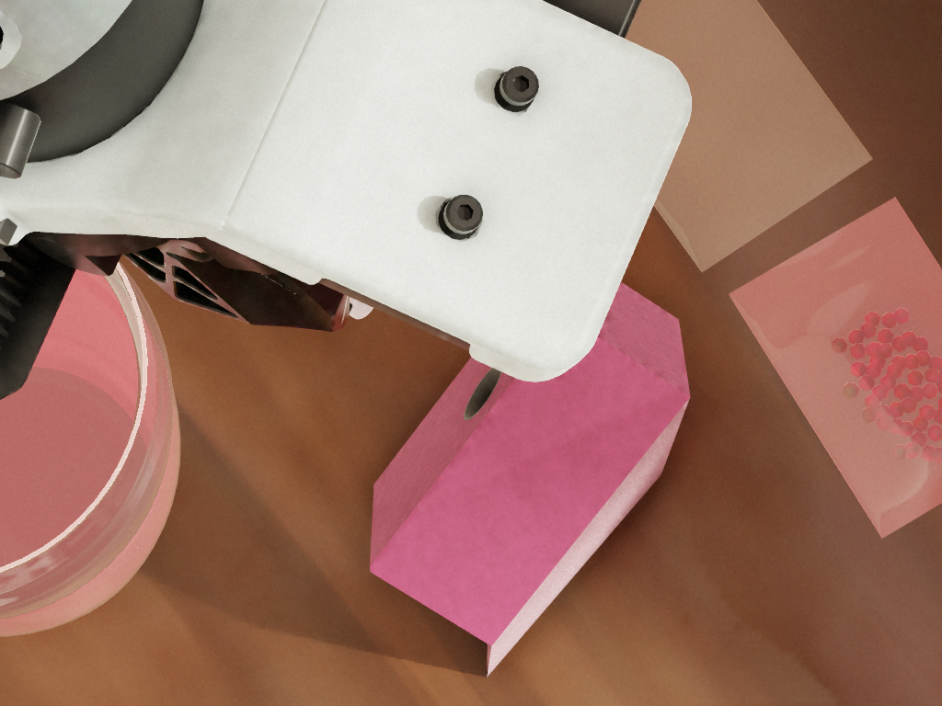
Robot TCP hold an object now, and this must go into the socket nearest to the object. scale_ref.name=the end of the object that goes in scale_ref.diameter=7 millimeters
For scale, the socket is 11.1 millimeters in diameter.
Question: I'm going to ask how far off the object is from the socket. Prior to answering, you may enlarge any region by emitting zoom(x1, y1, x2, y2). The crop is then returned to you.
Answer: zoom(270, 220, 520, 470)
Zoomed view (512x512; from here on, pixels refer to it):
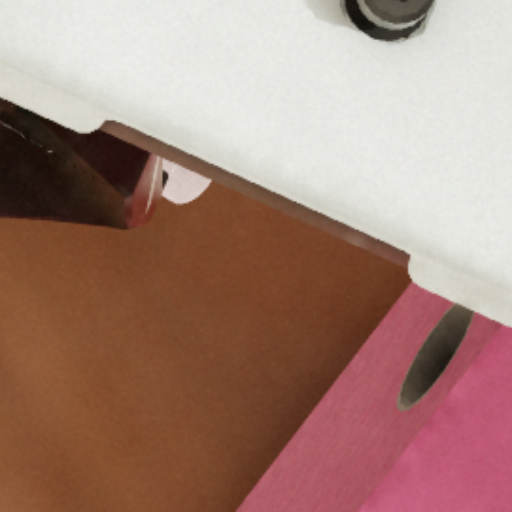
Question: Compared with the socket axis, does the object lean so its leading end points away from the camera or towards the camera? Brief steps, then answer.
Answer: If it were straight, the object would be seen about 78° from end-on
It's seen about 63° from end-on
Its back end leans 78 - 63 = 15° towards the camera, so its leading end points away from the camera
Answer: away
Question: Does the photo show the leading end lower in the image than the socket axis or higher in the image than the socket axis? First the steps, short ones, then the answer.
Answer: Leading end at (198, 176), socket at (436, 352)
Gap along the axis ≈ 25.1 mm
Pushed straight in, it lands at (436, 328)
Its miss has a component of 20.2 px up in the image
Scale that way ≈ 11.5 px/mm
Offset = 20.2 / 11.5 = 1.8 mm
Answer: higher
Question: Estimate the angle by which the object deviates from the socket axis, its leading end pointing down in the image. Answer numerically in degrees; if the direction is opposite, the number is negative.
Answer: +3
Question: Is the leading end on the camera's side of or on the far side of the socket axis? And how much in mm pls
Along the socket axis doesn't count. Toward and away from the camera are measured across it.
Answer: far side, 4.7 mm
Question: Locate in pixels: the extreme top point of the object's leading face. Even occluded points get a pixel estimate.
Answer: (218, 147)
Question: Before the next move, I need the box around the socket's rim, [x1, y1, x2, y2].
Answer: [400, 297, 473, 406]
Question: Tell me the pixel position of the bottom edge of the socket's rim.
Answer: (402, 406)
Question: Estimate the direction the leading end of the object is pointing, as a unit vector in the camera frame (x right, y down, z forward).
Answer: [0.71, 0.51, 0.48]
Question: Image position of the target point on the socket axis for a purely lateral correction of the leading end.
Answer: (196, 200)
